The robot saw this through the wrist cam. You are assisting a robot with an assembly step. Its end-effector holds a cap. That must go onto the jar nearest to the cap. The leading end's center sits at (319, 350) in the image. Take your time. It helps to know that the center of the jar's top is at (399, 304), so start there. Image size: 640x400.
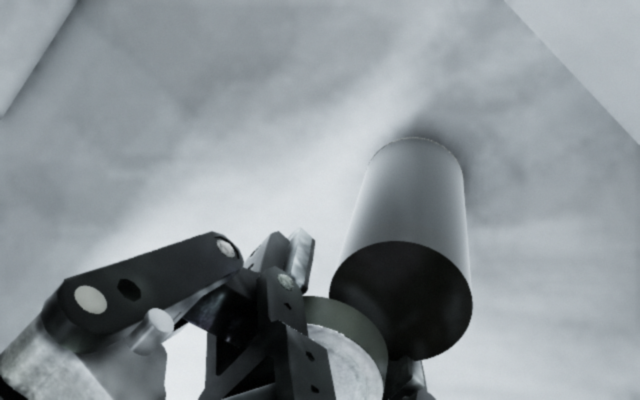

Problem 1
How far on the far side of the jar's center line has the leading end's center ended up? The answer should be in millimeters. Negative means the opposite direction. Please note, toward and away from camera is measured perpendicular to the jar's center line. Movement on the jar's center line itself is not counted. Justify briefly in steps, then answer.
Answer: Leading end at (319, 350), jar at (399, 304)
Gap along the axis ≈ 3.0 mm
Pushed straight on, it lands at (321, 344)
Its miss has a component of 56.5 px away from the camera
Scale that way ≈ 2.8 px/mm
Offset = 56.5 / 2.8 = 20.2 mm
Answer: 20.2
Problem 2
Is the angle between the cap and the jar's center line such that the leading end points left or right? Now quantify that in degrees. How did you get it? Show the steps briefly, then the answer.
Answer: Leading end at (319, 350)
10 mm back along its center line: (312, 375)
If it were straight, that would be at (313, 373)
The difference has a component of 0.3 px left
At about 3.57 px/mm, that's 0.3 / 3.57 = 0.1 mm
Its back end leans asin(0.1 / 10) = 1° that way, so its leading end points right
Answer: 1° right
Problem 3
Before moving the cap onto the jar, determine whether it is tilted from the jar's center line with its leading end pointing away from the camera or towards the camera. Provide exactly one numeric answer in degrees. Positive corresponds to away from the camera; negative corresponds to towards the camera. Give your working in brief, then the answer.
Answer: If it were straight, the cap would be seen about 40° from end-on
It's seen about 45° from end-on
Its back end leans 45 - 40 = 5° away from the camera, so its leading end points towards the camera
Answer: -5
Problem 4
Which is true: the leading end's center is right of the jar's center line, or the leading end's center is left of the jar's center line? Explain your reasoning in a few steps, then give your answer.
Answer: Leading end at (319, 350), jar at (399, 304)
Gap along the axis ≈ 3.0 mm
Pushed straight on, it lands at (321, 344)
Its miss has a component of 67.5 px left
Scale that way ≈ 3.46 px/mm
Offset = 67.5 / 3.46 = 19.5 mm
Answer: left
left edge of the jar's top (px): (328, 288)
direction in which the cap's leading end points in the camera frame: [0.20, -0.48, 0.85]
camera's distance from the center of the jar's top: 17.1 cm
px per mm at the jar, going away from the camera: 3.0
